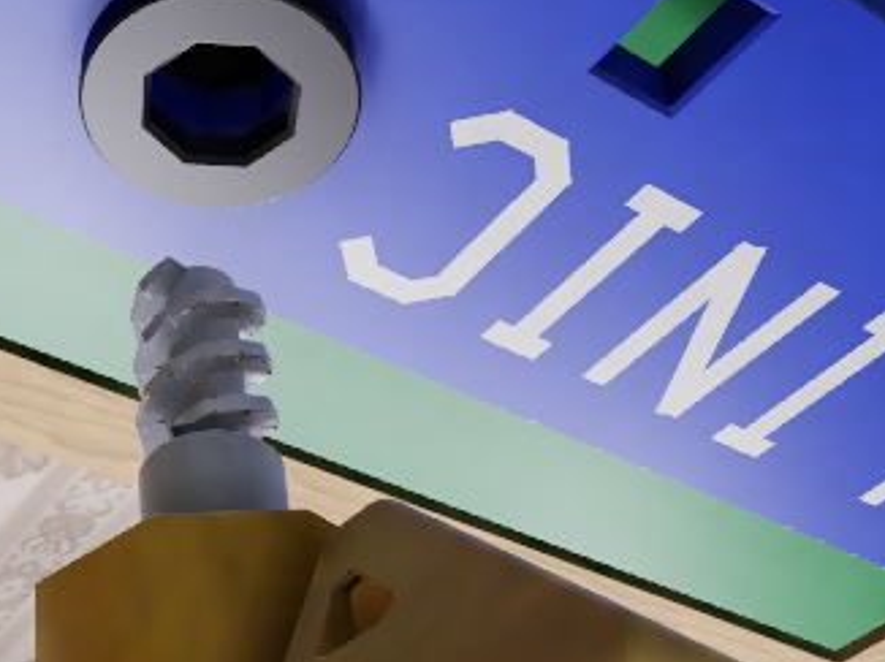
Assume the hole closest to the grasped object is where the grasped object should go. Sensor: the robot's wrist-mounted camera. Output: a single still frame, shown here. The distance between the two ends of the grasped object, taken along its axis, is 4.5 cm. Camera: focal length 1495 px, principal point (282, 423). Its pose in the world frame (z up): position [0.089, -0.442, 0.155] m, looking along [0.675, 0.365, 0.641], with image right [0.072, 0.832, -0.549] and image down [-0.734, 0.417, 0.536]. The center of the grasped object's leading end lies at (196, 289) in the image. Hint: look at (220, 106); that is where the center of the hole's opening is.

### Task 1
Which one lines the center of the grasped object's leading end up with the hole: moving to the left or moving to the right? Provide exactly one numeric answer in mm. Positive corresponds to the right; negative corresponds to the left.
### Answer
2.1
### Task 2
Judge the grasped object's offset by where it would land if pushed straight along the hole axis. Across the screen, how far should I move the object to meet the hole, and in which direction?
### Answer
2.1 mm to the right
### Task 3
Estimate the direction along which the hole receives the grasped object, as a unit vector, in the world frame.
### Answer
[0.99, -0.13, 0.00]
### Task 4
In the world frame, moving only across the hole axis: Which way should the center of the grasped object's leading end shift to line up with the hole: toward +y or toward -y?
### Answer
+y
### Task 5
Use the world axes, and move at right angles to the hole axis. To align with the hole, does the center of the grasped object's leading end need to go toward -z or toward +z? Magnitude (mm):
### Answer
-z, 2.7 mm
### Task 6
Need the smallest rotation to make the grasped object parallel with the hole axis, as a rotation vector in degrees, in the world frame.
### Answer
[0, 0, 4]
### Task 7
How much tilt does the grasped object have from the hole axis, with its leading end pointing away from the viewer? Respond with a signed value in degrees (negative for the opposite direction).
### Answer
-2
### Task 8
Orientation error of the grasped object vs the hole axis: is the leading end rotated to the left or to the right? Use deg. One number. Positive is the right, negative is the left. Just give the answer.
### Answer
-3
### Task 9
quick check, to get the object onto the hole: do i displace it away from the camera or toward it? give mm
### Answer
toward the camera, 1.9 mm
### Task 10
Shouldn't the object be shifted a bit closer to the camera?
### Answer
Yes
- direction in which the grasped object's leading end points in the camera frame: [-0.09, -0.80, 0.59]
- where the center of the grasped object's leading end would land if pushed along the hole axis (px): (196, 123)
